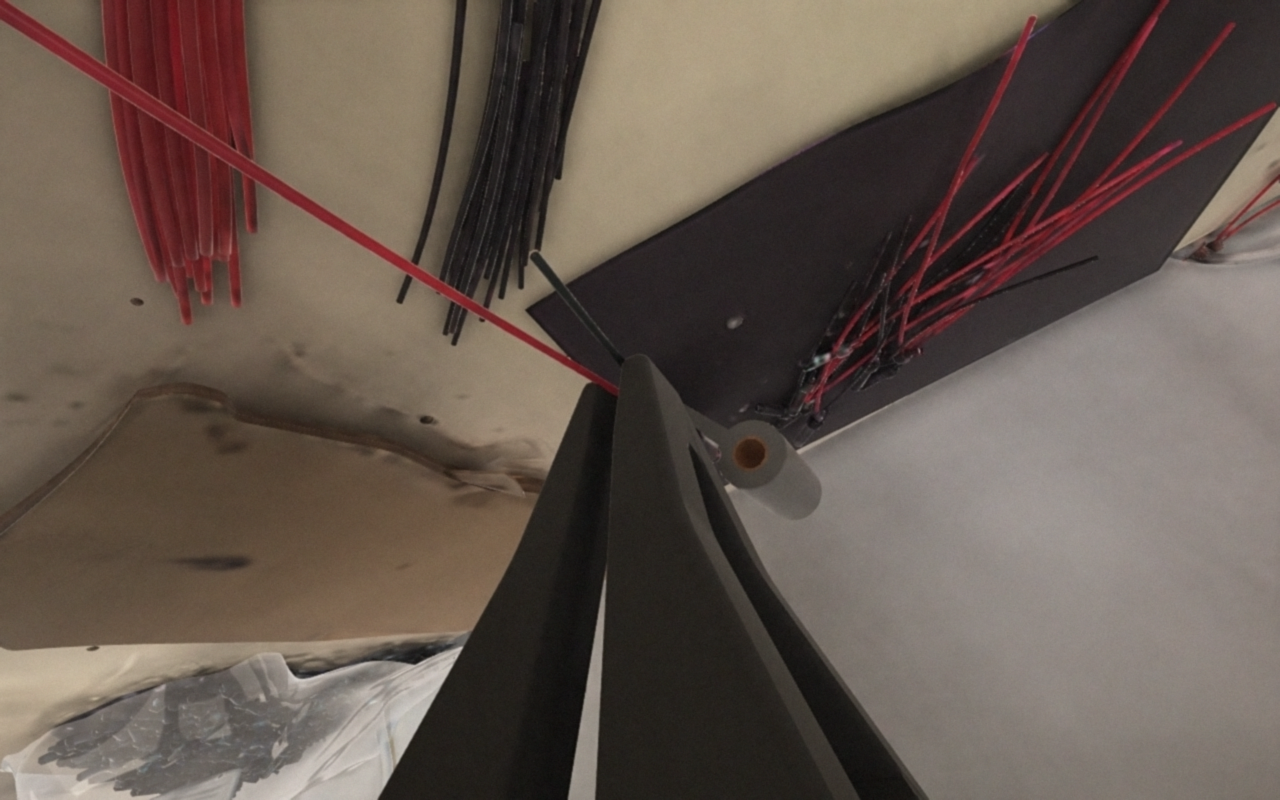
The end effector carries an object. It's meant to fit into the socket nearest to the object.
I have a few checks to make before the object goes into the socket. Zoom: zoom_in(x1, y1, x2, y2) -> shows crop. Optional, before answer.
zoom_in(670, 420, 790, 540)
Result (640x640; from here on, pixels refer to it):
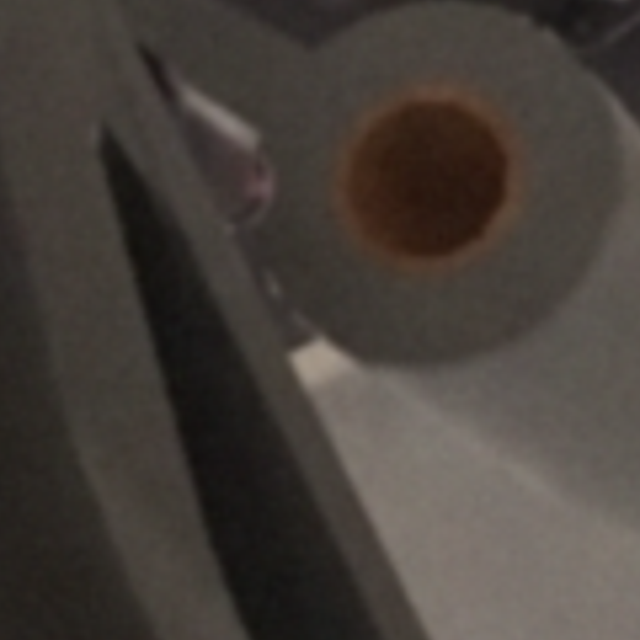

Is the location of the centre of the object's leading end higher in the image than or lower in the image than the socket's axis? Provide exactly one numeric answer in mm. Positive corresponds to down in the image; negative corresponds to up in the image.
3.2
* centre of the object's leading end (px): (238, 193)
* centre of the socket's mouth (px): (426, 178)
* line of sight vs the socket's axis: 24°
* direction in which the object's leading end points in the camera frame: [0.49, 0.34, 0.80]
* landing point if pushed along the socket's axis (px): (329, 262)
